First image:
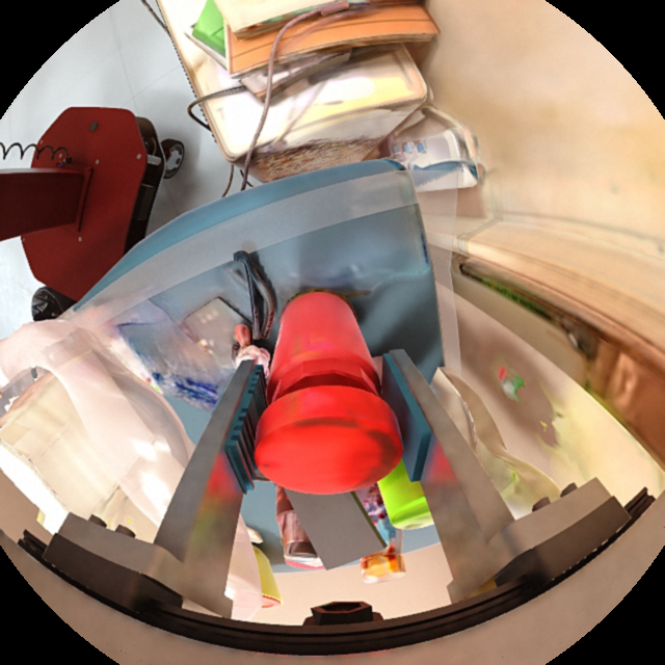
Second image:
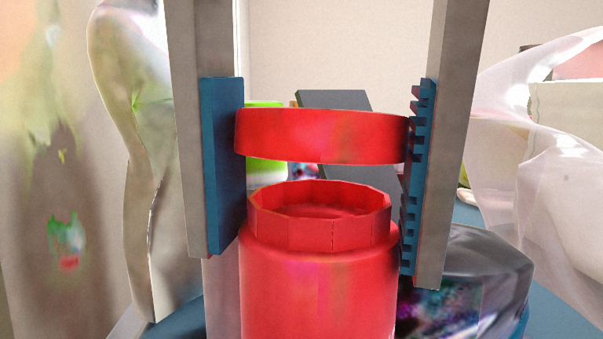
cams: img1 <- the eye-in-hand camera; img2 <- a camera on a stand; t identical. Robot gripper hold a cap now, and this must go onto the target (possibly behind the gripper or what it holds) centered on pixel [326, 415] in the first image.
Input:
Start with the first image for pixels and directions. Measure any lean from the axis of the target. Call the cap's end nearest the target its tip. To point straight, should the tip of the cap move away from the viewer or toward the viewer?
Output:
away
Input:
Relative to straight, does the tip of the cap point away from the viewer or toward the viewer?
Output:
toward
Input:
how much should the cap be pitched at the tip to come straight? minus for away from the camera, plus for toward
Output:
-6.3°
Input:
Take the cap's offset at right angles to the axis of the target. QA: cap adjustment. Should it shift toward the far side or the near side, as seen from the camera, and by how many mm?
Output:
Far side, 1.7 mm
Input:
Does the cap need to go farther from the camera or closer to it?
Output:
Farther from the camera, by 1.7 mm.
